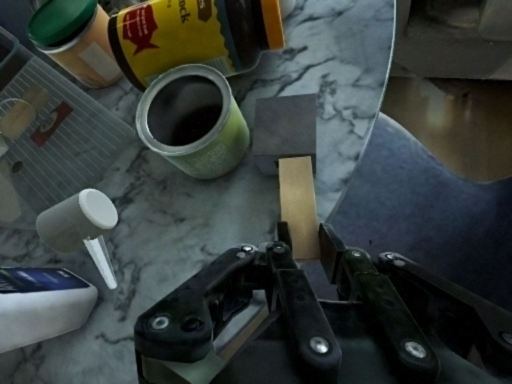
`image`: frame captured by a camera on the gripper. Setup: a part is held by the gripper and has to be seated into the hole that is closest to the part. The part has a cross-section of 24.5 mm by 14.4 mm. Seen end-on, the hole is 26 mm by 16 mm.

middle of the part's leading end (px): (294, 161)
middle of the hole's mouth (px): (290, 164)
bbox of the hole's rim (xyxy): [273, 160, 306, 168]
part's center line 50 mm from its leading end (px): (299, 224)
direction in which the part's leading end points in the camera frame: [0.00, -0.92, 0.39]
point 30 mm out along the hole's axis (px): (289, 198)
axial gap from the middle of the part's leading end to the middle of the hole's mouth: 4 mm
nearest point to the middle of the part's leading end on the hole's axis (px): (290, 168)
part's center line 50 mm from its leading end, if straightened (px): (293, 225)

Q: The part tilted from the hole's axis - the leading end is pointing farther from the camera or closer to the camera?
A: farther

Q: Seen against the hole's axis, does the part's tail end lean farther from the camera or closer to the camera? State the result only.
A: closer

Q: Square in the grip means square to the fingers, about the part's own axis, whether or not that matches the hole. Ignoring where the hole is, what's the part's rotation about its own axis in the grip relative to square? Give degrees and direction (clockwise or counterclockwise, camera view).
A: 11° counterclockwise

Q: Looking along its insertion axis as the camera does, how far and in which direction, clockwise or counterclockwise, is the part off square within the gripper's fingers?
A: It's 11° counterclockwise off square in the fingers.

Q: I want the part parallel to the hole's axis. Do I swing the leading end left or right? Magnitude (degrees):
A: right, 5°

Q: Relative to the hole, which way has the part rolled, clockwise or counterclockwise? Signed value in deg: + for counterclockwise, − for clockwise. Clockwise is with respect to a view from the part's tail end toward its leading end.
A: -3

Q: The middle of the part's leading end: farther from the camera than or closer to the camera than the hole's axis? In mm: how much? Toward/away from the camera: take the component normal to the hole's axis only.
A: Hard to tell from this view: probably between 18 mm closer and 8 mm closer. A closer look or another angle would help.
